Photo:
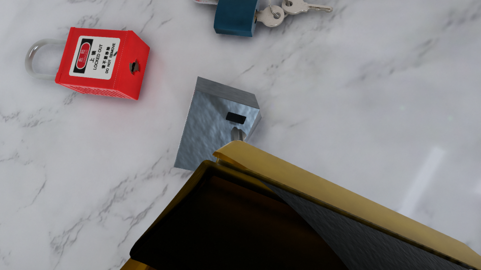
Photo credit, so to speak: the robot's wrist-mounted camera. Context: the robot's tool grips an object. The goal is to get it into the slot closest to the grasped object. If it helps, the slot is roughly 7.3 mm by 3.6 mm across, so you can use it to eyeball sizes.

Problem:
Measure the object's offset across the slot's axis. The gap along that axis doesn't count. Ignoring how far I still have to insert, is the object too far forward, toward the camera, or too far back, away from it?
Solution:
It's too far back.
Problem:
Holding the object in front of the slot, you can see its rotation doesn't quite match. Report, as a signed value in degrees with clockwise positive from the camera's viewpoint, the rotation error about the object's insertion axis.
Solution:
+6.9 degrees
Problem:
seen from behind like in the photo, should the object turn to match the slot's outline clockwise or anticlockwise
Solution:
anticlockwise
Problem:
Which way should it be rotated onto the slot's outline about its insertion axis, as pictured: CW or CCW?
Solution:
CCW
